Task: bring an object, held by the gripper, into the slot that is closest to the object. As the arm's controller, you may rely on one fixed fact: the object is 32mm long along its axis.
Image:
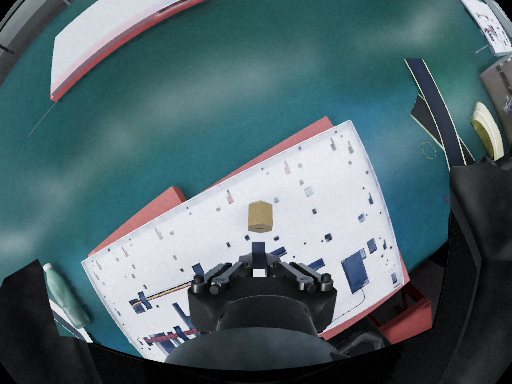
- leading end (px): (258, 241)
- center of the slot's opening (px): (260, 228)
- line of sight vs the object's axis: 76.8 deg
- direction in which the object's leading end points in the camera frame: [0.01, -0.89, 0.45]
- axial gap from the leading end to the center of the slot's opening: 1.68 cm
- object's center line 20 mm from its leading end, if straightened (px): (258, 258)
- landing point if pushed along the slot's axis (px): (258, 228)

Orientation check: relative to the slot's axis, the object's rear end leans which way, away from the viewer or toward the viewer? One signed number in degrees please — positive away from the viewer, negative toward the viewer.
4.7

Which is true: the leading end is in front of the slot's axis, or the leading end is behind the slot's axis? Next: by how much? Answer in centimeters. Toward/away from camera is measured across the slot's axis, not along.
Unclear from this view: probably between 1.10 cm in front and 0.30 cm behind. I'd look again from closer, or from another side.
